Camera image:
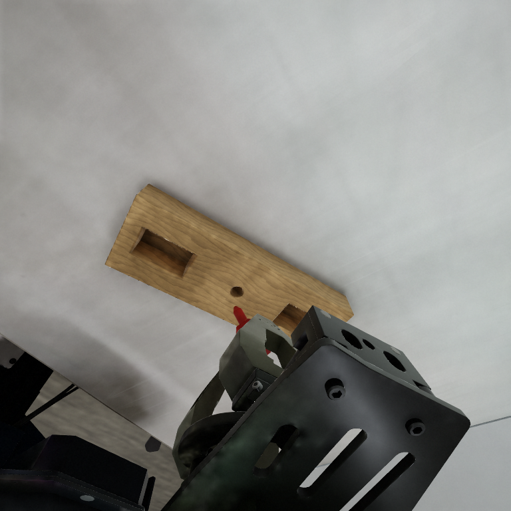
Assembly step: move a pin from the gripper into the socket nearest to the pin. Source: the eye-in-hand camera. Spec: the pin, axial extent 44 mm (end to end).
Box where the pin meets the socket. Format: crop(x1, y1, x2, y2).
crop(180, 250, 280, 350)
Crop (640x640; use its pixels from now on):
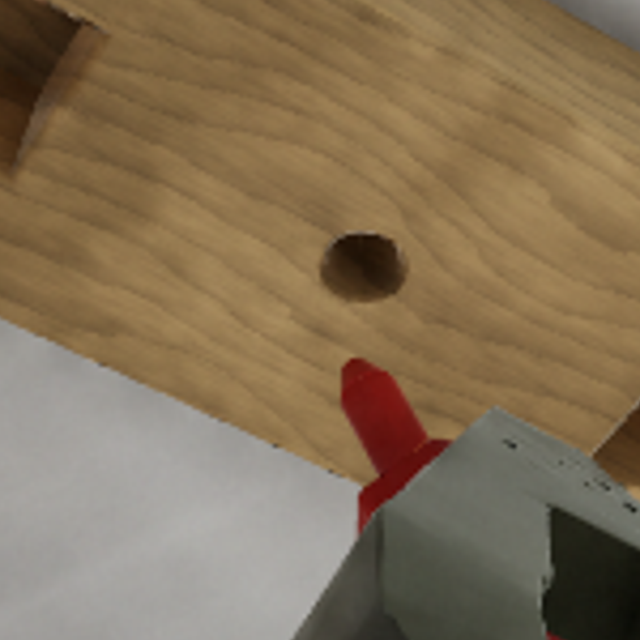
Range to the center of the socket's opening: 22.5 cm
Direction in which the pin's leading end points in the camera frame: [-0.42, -0.50, 0.76]
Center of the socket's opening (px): [363, 267]
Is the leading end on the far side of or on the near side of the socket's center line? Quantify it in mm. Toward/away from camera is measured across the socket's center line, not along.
4 mm to the far side
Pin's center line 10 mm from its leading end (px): [385, 423]
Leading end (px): [353, 366]
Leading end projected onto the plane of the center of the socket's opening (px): [358, 295]
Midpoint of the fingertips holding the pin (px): [471, 533]
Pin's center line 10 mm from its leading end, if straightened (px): [348, 425]
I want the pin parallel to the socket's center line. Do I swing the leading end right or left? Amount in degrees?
24° right
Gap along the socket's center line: 13 mm
